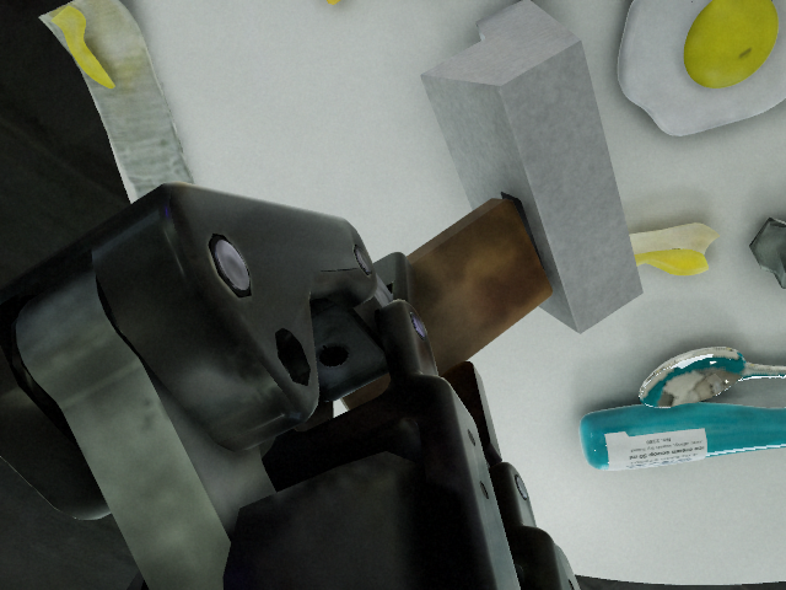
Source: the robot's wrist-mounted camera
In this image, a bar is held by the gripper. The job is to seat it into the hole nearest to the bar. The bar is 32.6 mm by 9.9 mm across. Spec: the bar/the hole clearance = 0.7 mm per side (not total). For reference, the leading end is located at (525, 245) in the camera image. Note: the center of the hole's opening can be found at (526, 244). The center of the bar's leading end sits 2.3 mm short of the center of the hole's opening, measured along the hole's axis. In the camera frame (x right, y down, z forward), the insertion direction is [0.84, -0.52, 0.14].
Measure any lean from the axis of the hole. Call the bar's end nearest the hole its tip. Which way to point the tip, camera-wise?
Toward the camera.
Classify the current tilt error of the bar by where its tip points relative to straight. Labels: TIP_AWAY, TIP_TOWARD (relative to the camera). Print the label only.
TIP_AWAY
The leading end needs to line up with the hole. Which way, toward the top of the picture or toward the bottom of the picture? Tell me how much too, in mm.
0 mm
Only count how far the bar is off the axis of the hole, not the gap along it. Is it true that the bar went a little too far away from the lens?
No
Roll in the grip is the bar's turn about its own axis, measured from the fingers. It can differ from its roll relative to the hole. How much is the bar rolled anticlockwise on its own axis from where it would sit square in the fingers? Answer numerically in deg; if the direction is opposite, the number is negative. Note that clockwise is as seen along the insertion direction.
-0.6
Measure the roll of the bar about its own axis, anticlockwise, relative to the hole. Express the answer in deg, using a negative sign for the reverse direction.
8.8
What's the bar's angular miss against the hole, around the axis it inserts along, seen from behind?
8.8 degrees counterclockwise
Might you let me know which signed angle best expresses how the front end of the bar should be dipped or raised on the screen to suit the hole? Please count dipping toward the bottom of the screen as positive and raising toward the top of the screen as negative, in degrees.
+3.7°
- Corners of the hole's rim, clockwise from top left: (499, 190), (520, 199), (553, 295), (532, 282)
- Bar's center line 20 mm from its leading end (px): (471, 283)
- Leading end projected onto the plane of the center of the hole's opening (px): (531, 241)
